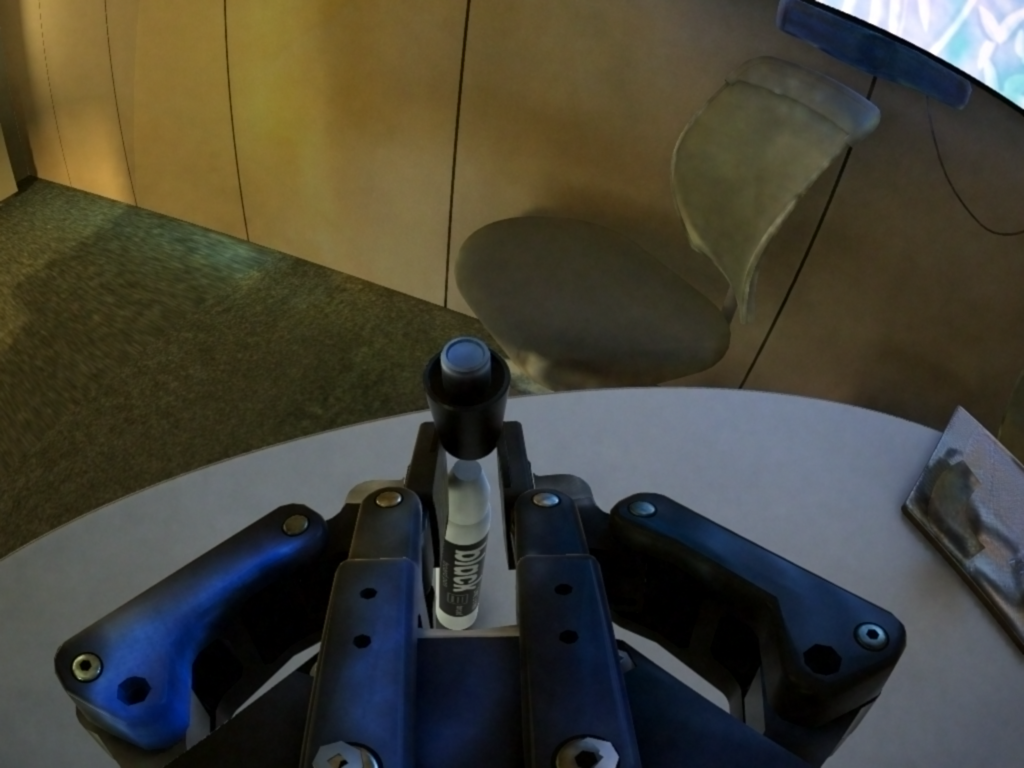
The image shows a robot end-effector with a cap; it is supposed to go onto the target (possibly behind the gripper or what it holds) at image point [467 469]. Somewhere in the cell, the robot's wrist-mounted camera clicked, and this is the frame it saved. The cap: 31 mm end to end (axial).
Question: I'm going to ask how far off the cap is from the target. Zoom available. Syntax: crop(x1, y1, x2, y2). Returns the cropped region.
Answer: crop(340, 310, 580, 550)
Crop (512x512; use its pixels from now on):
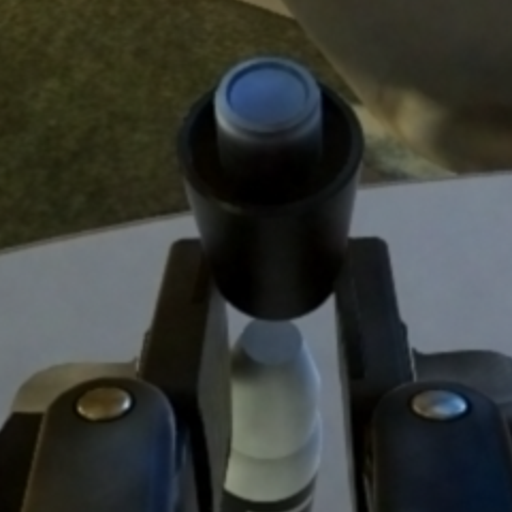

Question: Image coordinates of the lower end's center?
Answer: (277, 267)

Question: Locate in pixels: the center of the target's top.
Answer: (271, 339)

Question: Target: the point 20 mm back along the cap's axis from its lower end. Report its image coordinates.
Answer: (271, 161)

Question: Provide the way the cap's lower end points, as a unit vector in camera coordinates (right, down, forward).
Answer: [-0.03, 0.63, 0.78]

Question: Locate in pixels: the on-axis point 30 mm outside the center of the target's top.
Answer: (286, 176)

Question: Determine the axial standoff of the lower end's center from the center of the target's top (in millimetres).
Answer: 16.9 mm

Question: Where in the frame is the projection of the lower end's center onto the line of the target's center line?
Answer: (279, 254)

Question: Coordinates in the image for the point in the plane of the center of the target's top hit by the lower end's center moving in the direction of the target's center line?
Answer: (269, 352)

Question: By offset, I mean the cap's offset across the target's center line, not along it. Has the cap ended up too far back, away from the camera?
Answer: No

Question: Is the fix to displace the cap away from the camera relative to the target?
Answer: Yes

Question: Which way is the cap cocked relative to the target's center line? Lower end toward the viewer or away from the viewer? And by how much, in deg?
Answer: away, 8°

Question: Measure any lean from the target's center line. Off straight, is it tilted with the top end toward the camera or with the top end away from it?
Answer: Top toward

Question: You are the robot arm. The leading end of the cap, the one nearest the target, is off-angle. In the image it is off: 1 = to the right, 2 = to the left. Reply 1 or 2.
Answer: 1

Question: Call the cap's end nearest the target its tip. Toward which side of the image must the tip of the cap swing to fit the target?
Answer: Left
